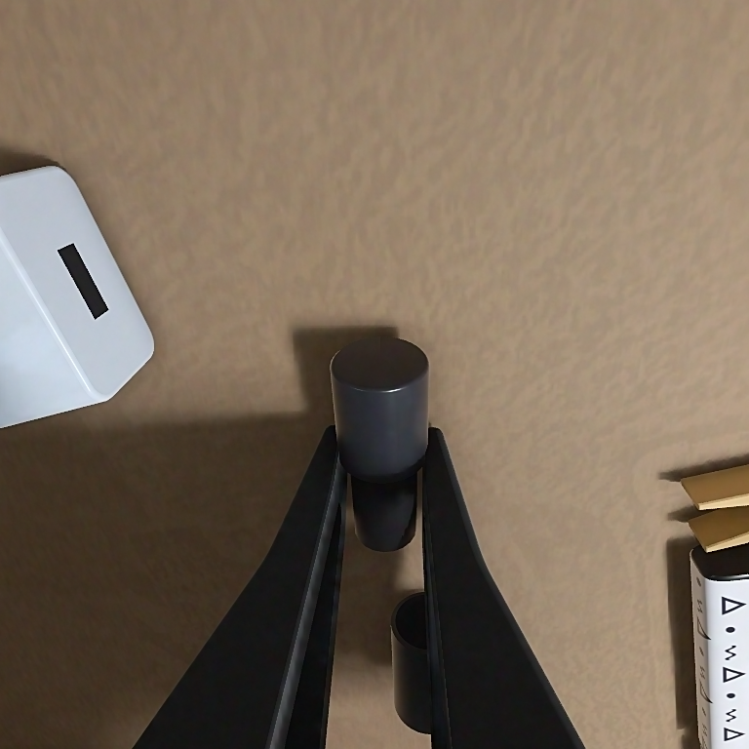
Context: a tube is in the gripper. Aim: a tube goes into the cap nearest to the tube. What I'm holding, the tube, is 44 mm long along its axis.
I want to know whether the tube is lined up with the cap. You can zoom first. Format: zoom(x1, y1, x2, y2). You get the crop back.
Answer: zoom(130, 330, 540, 740)
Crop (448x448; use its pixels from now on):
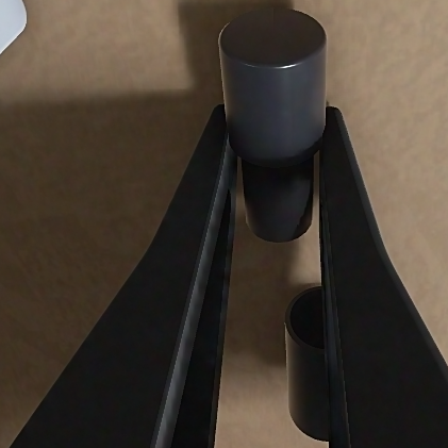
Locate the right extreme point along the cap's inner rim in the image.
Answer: [362, 317]
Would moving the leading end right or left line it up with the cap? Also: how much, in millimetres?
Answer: right, 9.2 mm
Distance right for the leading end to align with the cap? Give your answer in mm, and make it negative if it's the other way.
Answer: 9.2
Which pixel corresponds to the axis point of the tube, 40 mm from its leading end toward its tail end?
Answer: [273, 52]
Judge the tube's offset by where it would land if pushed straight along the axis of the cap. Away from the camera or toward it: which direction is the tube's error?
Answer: Away from the camera.
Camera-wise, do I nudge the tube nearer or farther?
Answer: nearer
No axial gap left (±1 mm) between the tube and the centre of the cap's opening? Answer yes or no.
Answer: no
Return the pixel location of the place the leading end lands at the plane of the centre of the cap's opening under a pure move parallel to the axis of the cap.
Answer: [283, 303]
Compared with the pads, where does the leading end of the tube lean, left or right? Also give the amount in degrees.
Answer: right, 0.8°
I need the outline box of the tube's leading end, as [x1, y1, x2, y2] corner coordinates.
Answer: [245, 189, 313, 242]
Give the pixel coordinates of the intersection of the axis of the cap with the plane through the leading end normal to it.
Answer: [326, 227]
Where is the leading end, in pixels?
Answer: [279, 214]
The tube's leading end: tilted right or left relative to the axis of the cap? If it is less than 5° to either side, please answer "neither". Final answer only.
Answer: neither
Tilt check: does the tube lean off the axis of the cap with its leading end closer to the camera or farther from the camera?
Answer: farther
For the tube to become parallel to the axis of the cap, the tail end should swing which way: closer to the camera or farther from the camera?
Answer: farther
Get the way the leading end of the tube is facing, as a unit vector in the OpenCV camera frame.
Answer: [0.04, 0.82, 0.57]
